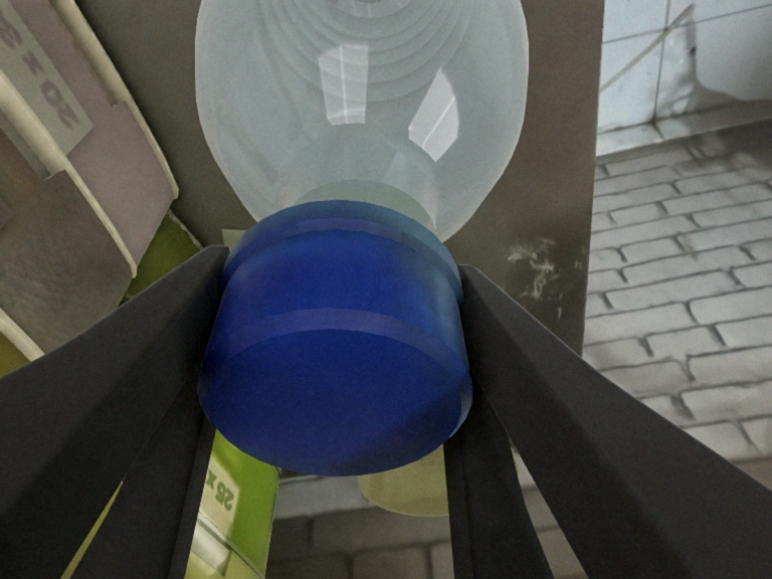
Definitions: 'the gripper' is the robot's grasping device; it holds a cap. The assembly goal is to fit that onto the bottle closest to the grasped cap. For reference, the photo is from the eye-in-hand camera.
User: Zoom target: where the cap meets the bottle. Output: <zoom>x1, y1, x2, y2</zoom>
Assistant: <zoom>200, 110, 590, 500</zoom>
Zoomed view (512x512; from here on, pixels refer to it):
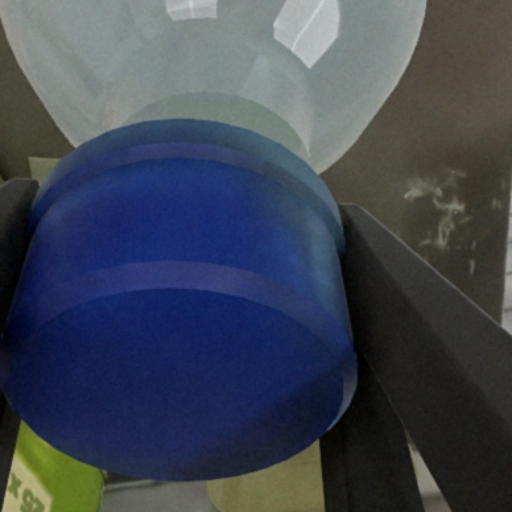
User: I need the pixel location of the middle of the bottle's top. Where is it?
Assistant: (207, 184)
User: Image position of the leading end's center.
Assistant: (187, 250)
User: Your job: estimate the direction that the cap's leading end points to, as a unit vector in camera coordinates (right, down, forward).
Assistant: [-0.02, -0.68, 0.74]
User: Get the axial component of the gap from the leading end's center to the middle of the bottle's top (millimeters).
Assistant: 10
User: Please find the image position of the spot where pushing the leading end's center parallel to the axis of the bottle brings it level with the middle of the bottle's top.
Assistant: (191, 194)
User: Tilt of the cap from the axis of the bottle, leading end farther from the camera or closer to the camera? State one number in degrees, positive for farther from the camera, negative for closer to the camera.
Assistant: -0.7
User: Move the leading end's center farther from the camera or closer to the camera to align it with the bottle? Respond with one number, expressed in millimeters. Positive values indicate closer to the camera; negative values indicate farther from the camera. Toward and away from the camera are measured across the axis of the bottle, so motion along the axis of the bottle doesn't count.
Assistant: 2
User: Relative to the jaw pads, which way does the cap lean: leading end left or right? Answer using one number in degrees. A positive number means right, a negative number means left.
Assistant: 0.9
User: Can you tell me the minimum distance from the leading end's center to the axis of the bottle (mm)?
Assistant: 3
